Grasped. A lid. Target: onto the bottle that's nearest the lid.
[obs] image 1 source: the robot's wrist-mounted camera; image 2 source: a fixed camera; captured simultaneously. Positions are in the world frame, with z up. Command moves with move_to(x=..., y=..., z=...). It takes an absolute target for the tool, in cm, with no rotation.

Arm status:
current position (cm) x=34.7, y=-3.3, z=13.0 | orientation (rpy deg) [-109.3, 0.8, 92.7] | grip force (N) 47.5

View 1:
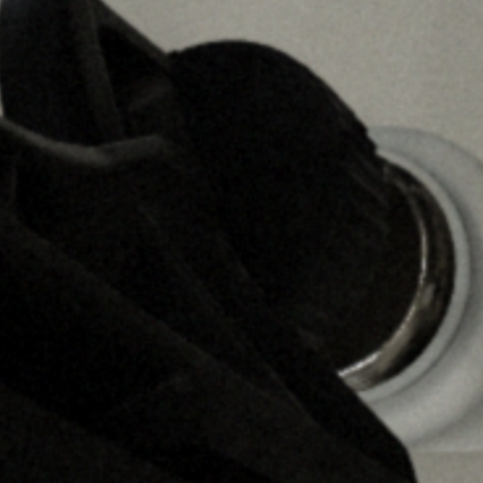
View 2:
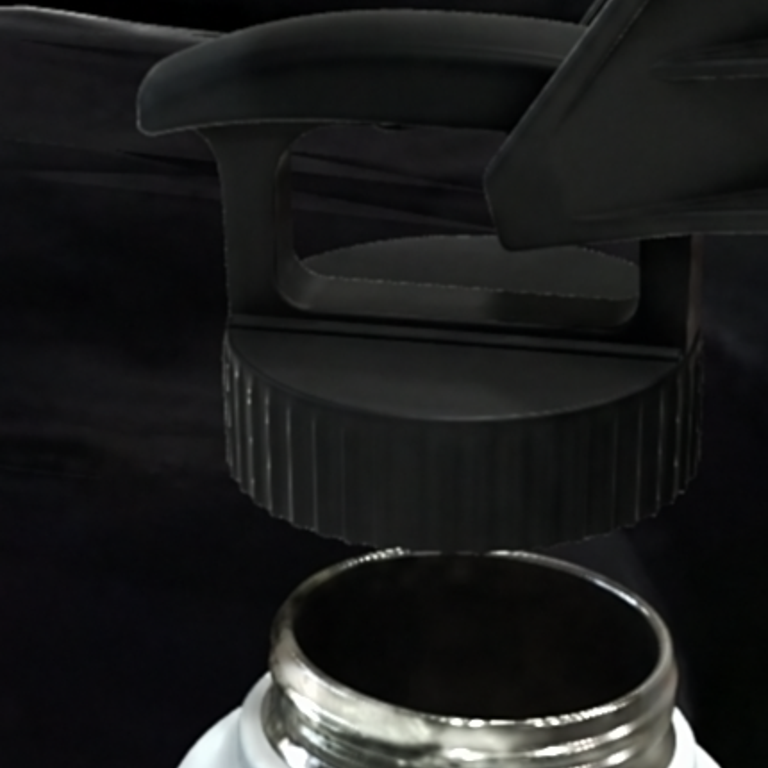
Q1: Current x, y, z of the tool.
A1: x=34.7, y=-3.3, z=13.0

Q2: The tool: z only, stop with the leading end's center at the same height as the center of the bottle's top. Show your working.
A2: Now at x=34.7, y=-3.3, z=13.0
Move by x=0.0, y=0.0, z=-2.9
x: 34.7 + 0.0 = 34.7
y: -3.3 + 0.0 = -3.3
z: 13.0 - 2.9 = 10.1
Final answer: move_to(x=34.7, y=-3.3, z=10.1)
